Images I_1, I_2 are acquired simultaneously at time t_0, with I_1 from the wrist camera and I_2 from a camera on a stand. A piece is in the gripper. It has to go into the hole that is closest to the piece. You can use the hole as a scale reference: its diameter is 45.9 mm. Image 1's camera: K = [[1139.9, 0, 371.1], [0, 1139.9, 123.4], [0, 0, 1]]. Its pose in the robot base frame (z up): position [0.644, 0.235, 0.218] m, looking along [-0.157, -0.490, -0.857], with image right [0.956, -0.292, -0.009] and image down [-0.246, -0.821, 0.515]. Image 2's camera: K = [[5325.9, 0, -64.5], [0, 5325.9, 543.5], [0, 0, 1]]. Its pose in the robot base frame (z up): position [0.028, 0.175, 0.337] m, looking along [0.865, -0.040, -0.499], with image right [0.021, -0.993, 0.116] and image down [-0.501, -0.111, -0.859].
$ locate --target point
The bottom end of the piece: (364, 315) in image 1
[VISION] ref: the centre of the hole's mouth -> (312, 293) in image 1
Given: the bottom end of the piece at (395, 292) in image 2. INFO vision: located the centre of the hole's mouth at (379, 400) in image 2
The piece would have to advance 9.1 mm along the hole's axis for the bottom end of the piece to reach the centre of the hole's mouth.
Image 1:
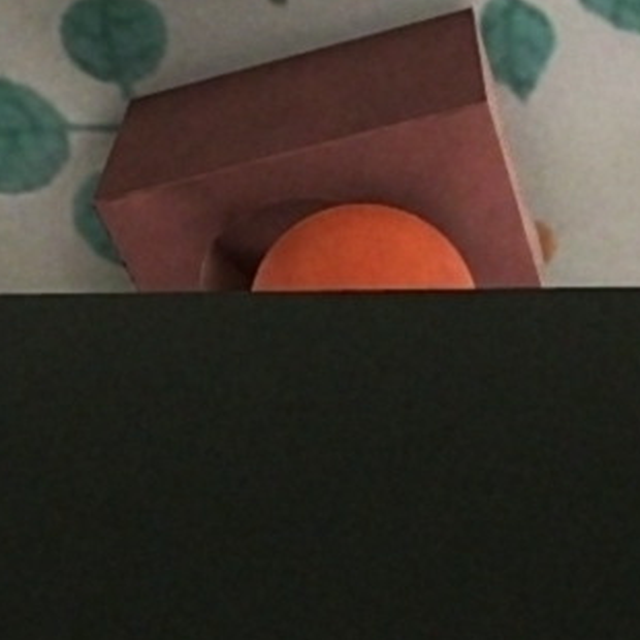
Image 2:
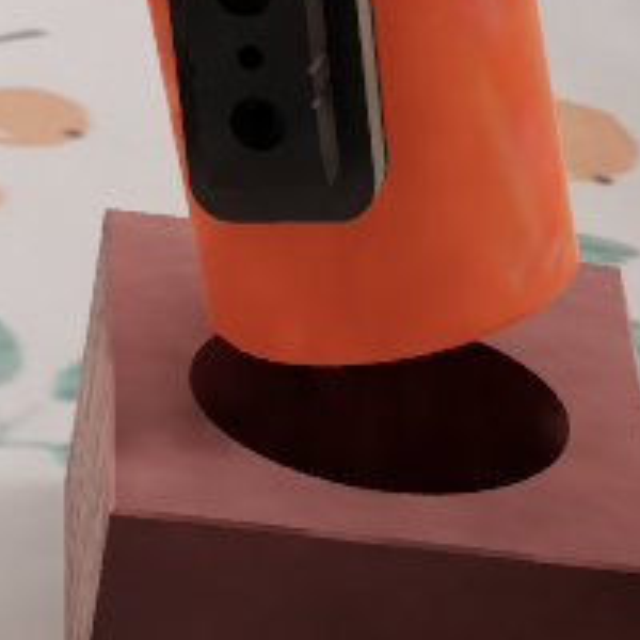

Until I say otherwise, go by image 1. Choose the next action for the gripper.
Swing the piece's rear end 19° further from the camera, pivoting on its leading end. Move the piece 10.3 mm to the left and 2.7 mm further from the camera. Then guide it straight in.
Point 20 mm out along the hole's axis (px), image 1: (307, 362)
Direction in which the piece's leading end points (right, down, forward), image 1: [0.00, -0.21, 0.98]
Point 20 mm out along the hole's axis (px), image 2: (406, 251)
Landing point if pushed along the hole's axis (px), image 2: (383, 359)
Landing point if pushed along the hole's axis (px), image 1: (365, 284)
